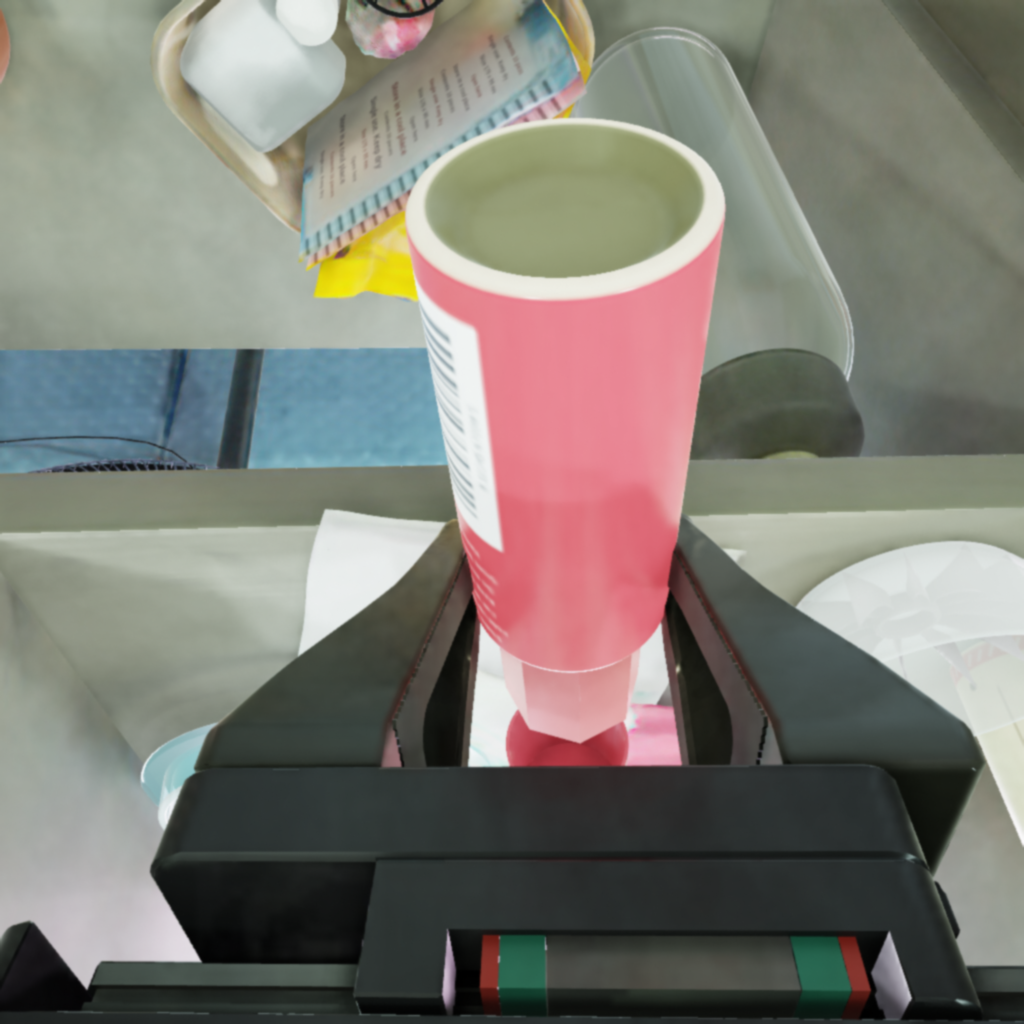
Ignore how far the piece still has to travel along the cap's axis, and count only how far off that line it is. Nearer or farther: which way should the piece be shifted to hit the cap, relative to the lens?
Farther

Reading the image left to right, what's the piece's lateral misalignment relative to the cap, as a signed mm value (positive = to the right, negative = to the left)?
+2.1 mm

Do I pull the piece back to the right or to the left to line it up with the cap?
left
